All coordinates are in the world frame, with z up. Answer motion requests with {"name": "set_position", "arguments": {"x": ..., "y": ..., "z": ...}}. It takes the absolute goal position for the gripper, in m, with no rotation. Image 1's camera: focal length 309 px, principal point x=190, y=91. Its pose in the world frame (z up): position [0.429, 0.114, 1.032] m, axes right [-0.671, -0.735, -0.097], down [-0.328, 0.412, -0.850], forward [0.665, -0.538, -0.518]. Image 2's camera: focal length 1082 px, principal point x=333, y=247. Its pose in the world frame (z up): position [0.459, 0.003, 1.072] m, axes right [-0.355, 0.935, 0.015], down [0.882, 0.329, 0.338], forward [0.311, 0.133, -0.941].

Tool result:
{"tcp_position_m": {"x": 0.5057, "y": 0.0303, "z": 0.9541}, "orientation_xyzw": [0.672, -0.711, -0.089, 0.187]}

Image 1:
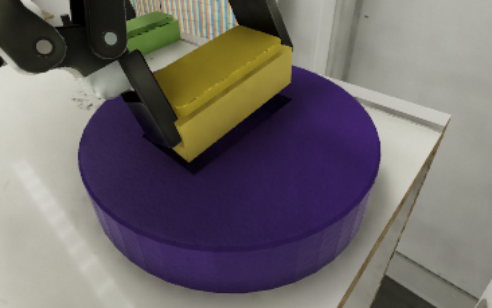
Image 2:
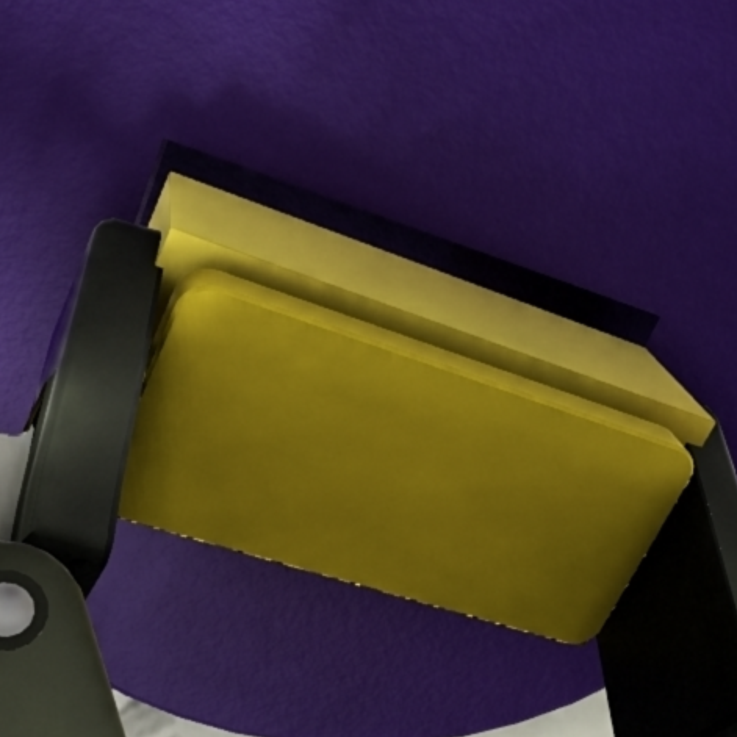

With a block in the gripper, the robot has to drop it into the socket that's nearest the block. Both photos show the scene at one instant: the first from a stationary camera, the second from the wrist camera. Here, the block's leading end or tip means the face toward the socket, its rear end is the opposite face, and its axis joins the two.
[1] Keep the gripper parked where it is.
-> {"name": "set_position", "arguments": {"x": 0.5057, "y": 0.0303, "z": 0.9541}}

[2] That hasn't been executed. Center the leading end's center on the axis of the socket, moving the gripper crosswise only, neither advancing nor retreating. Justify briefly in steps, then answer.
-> Now at {"x": 0.5057, "y": 0.0303, "z": 0.9541}
Move by {"x": -0.0005, "y": 0.0002, "z": 0.0000}
x: 0.5057 - 0.0005 = 0.5052
y: 0.0303 + 0.0002 = 0.0305
z: 0.9541 + 0.0000 = 0.9541
Answer: {"name": "set_position", "arguments": {"x": 0.5052, "y": 0.0305, "z": 0.9541}}
